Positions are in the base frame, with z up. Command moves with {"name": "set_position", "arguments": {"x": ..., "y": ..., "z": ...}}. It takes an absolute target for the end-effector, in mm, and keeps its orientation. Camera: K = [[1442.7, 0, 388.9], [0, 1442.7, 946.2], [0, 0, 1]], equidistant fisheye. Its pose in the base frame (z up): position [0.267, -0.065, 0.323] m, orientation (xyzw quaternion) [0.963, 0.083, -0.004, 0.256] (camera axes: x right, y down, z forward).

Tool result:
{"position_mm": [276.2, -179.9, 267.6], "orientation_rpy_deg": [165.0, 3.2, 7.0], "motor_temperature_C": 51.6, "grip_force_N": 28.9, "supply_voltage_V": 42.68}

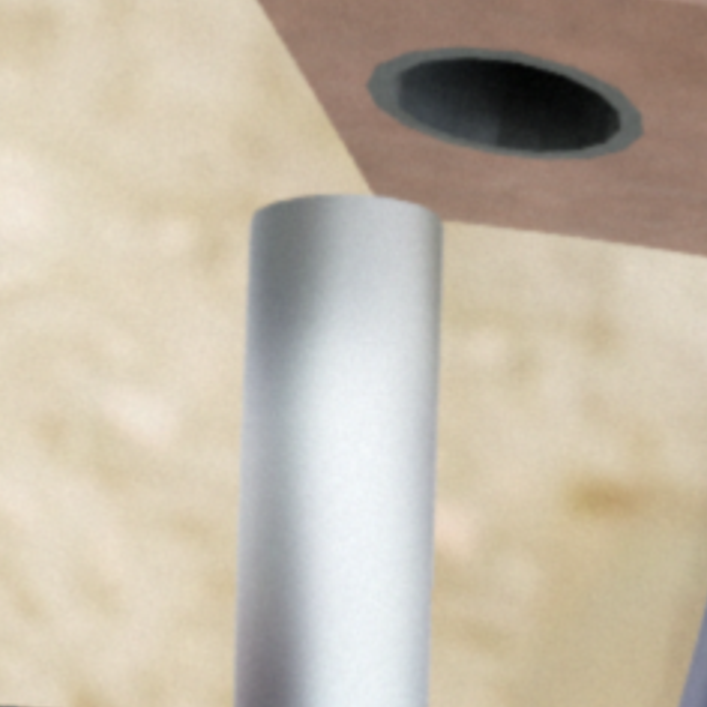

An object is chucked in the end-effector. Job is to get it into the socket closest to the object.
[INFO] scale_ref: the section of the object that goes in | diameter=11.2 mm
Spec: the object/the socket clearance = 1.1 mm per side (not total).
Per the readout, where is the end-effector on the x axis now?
276.2
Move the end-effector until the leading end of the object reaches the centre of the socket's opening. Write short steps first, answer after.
Now at [276.2, -179.9, 267.6]
Move by [7.9, 8.5, -1.0]
x: 276.2 + 7.9 = 284.1
y: -179.9 + 8.5 = -171.4
z: 267.6 - 1.0 = 266.6
So: {"name": "set_position", "arguments": {"x": 284.1, "y": -171.4, "z": 266.6}}
